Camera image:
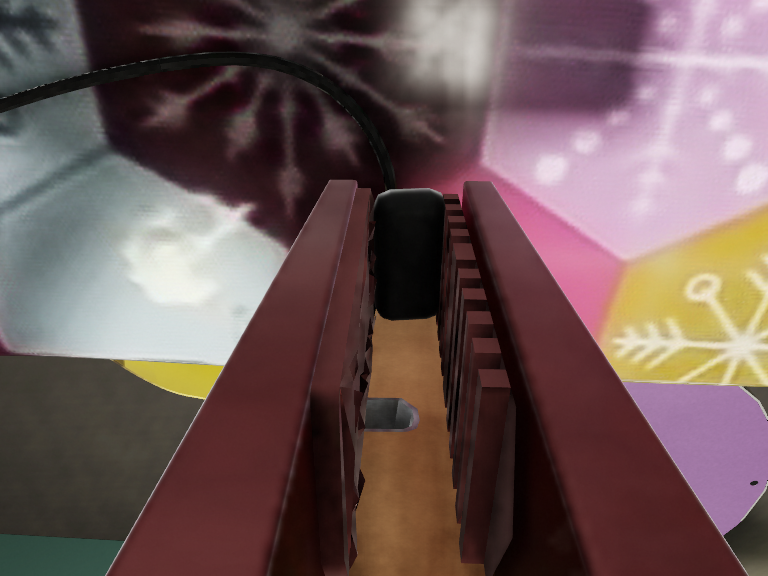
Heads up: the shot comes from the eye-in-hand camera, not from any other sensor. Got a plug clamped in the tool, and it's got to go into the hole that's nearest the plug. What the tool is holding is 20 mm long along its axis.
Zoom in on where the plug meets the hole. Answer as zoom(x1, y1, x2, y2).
zoom(230, 210, 560, 540)
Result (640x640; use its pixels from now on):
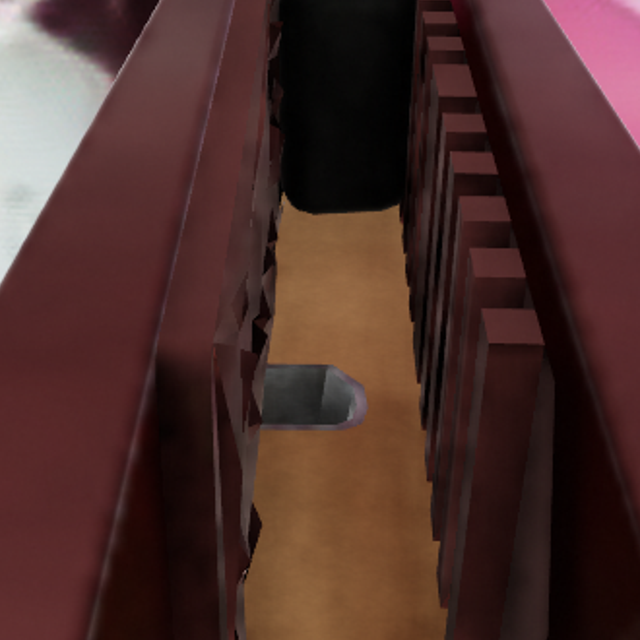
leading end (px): [344, 202]
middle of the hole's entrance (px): [295, 395]
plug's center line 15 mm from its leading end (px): [349, 27]
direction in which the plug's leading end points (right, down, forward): [0.00, 0.85, 0.52]
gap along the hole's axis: 21 mm
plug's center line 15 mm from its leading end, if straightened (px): [370, 28]
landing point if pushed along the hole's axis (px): [314, 396]

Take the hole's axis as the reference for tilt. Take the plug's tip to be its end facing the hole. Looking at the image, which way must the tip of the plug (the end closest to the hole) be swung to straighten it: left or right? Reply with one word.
left

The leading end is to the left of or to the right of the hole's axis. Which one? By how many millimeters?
right, 2 mm

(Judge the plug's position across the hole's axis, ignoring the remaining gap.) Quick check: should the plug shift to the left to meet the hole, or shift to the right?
It should shift to the left.

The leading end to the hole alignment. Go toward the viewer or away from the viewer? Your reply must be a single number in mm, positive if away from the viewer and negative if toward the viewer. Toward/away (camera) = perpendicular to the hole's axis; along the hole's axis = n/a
0
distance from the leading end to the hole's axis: 2 mm
